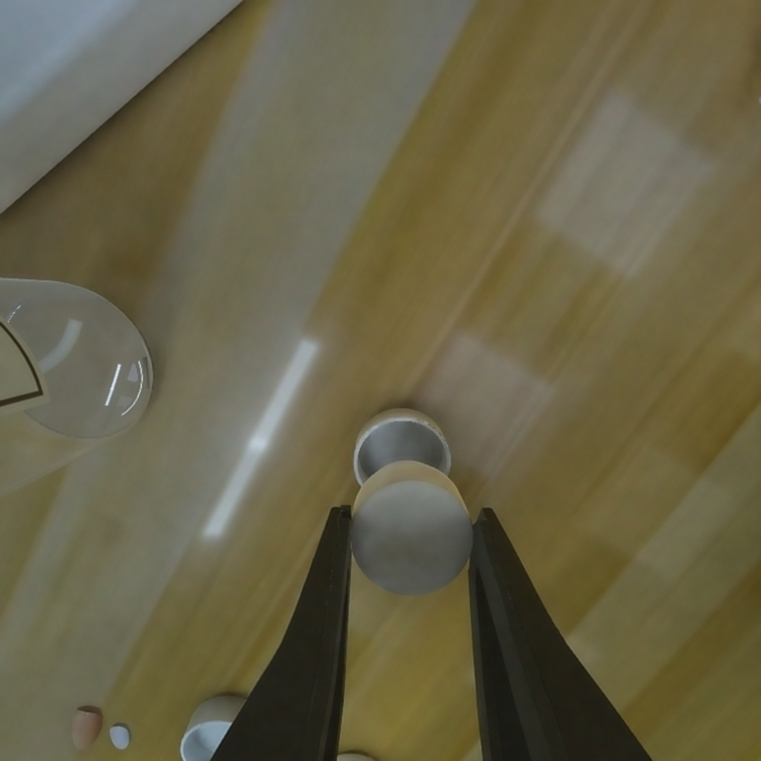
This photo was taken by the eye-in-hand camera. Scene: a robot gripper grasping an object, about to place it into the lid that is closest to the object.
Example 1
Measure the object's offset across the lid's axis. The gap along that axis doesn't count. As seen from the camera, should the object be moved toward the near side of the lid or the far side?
near
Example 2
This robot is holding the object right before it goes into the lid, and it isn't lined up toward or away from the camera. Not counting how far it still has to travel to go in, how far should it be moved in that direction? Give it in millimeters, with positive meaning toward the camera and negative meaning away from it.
+10 mm
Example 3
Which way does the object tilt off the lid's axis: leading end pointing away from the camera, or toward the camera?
Away
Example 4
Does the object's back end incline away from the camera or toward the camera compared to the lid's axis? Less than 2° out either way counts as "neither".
Toward
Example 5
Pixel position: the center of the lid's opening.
(402, 463)
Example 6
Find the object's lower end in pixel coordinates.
(406, 502)
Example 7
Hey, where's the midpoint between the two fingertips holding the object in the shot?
(411, 520)
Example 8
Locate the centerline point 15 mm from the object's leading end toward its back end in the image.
(409, 524)
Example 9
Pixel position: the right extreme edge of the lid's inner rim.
(447, 457)
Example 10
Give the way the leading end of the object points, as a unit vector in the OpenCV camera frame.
[0.01, -0.12, 0.99]
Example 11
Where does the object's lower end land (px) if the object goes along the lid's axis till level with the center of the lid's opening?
(405, 489)
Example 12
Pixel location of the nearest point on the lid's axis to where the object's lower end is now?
(403, 475)
